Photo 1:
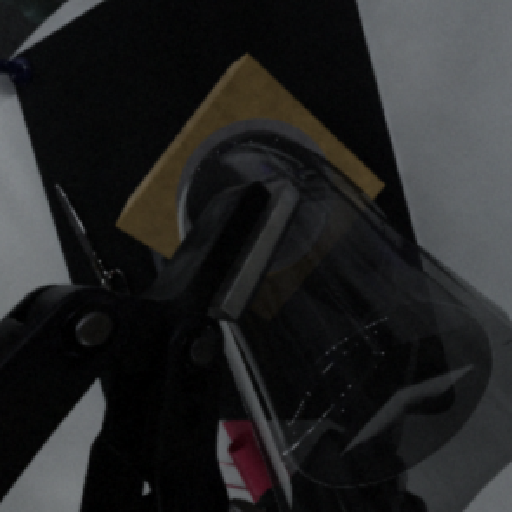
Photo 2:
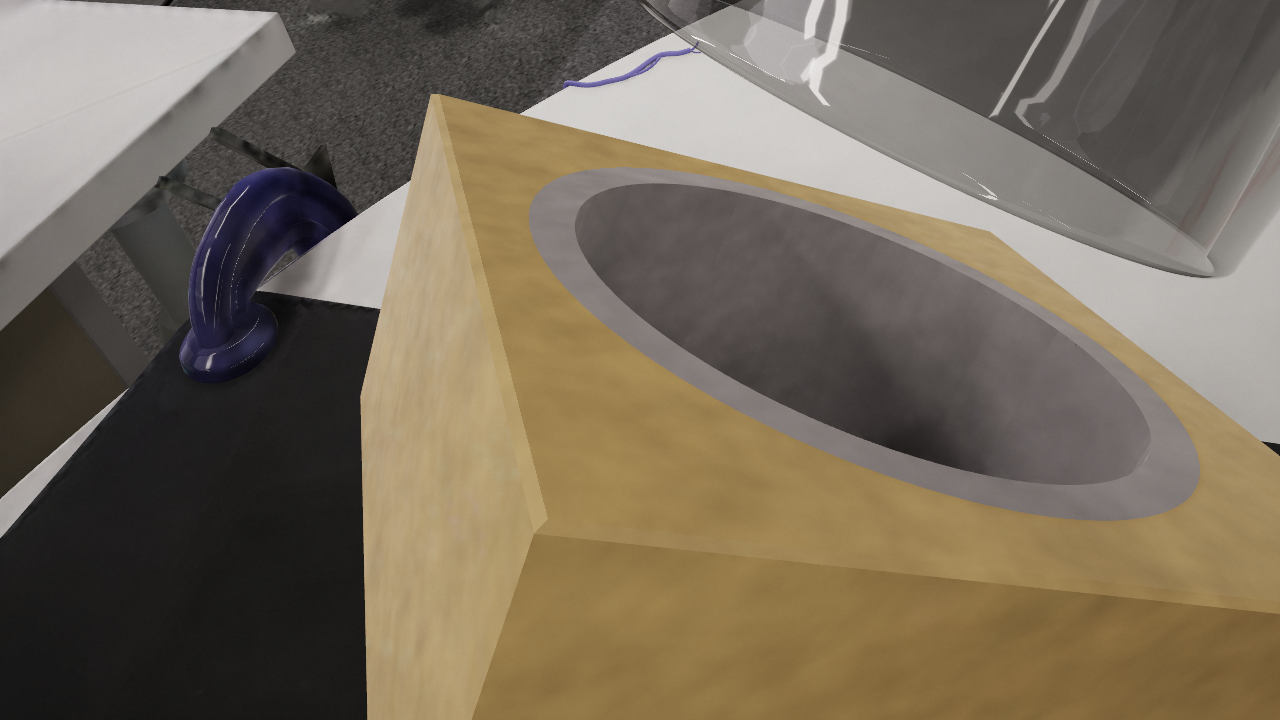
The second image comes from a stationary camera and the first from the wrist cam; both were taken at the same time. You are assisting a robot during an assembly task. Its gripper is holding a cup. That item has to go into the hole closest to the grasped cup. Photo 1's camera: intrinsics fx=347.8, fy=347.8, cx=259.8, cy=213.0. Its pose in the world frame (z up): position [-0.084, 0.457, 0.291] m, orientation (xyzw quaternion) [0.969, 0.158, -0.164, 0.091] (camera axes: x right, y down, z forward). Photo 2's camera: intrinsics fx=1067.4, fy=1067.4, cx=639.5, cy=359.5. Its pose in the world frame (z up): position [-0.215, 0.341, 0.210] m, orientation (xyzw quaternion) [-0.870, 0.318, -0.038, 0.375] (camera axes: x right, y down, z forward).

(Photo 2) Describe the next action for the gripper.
Tilt the cup's back end 5° left, pivoting on its leading end. Move the cup 3 mm right and 5 mm farther from the camera. Then push it straight in.
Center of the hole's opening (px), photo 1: (259, 202)
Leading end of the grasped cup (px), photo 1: (258, 214)
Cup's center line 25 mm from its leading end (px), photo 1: (274, 235)
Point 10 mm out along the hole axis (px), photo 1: (263, 206)
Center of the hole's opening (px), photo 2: (859, 306)
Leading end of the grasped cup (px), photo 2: (917, 116)
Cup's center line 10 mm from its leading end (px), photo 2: (960, 37)
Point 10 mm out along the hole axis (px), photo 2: (889, 239)
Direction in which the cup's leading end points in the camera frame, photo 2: [-0.39, 0.83, 0.41]
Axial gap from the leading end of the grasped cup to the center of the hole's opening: 27 mm
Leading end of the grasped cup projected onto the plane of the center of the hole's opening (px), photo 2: (833, 309)
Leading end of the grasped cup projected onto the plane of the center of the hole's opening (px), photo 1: (248, 200)
